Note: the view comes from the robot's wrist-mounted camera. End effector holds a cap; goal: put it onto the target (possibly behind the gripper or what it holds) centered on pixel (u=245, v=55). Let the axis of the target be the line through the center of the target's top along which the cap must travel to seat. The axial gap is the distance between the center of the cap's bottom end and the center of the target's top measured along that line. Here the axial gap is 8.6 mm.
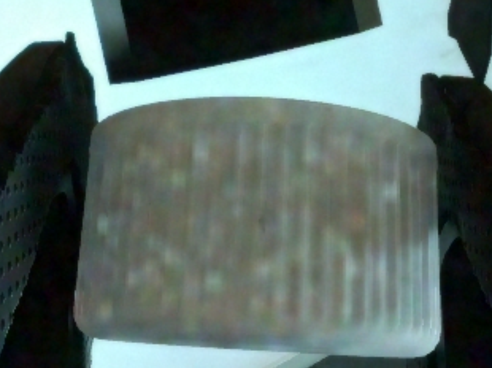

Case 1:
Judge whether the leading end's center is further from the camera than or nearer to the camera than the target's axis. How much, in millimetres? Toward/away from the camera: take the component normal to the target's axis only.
Can't tell exactly from this view: somewhere between 3 mm nearer and 19 mm further. I'd look again from closer, or from another side.
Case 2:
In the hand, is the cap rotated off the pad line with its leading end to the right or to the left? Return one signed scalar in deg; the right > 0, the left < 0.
+2
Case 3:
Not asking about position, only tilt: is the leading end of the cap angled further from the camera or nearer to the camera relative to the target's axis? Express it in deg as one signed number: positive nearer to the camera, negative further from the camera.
-24
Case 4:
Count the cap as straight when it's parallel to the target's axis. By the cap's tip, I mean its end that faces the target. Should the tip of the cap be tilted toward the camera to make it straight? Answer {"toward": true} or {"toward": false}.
{"toward": true}
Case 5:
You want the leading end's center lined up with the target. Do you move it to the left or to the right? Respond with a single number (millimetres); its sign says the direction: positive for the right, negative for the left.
0
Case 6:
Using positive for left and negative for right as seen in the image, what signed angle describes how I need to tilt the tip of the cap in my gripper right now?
14°
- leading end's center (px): (262, 149)
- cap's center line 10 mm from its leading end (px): (257, 264)
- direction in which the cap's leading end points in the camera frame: [0.05, -0.92, 0.40]
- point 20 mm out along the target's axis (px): (292, 271)
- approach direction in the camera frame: [-0.21, -0.98, 0.01]
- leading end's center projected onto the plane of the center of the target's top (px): (241, 56)
